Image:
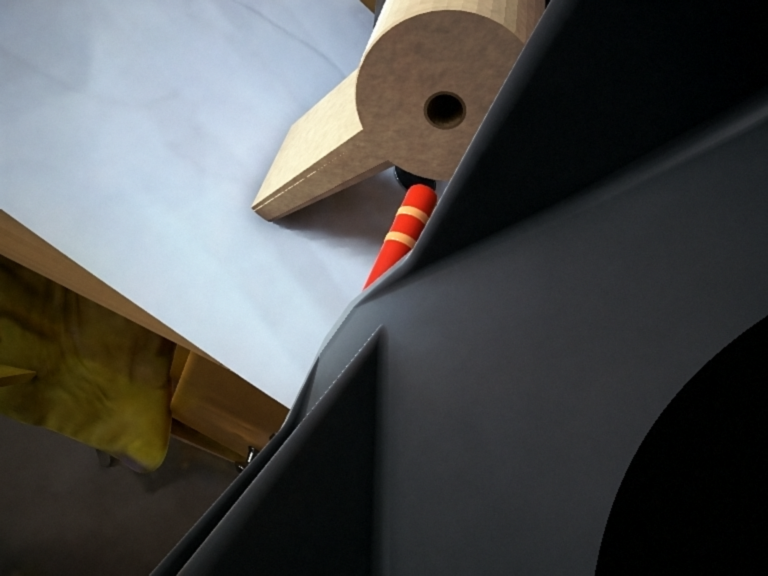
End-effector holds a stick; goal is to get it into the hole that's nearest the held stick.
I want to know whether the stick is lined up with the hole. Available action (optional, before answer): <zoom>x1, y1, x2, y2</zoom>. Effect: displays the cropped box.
<zoom>310, 60, 550, 300</zoom>
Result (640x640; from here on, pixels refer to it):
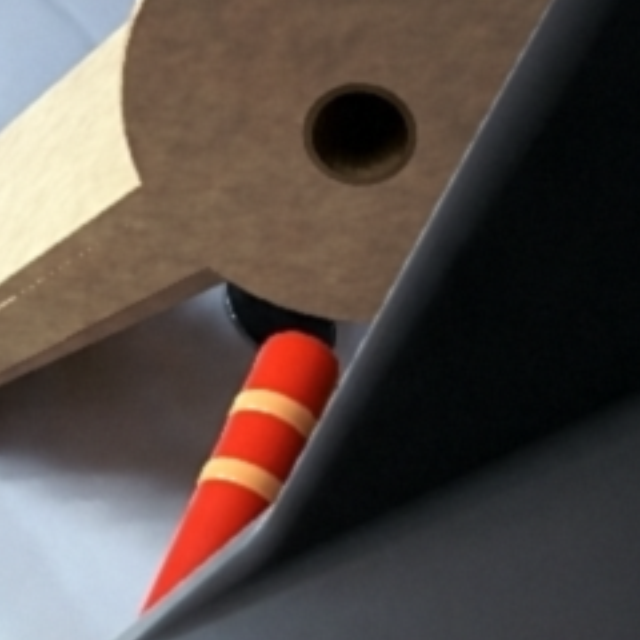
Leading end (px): (306, 351)
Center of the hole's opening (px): (359, 136)
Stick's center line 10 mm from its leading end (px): (263, 446)
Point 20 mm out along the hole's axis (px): (329, 283)
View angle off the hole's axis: 35°
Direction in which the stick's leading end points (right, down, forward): [0.39, -0.87, 0.30]
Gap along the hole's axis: 22.9 mm
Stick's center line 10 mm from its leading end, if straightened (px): (287, 438)
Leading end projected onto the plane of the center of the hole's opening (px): (341, 183)
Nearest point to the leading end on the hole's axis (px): (324, 307)

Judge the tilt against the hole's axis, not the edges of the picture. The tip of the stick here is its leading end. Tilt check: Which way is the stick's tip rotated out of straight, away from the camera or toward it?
The tip is rotated 12° toward the camera.

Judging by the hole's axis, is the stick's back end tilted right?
No

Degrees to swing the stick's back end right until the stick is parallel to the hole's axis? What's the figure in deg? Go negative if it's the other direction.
+11

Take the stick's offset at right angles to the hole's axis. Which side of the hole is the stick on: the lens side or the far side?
the far side

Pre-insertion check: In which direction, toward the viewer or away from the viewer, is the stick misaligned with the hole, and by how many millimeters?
Away from the viewer, 5.3 mm
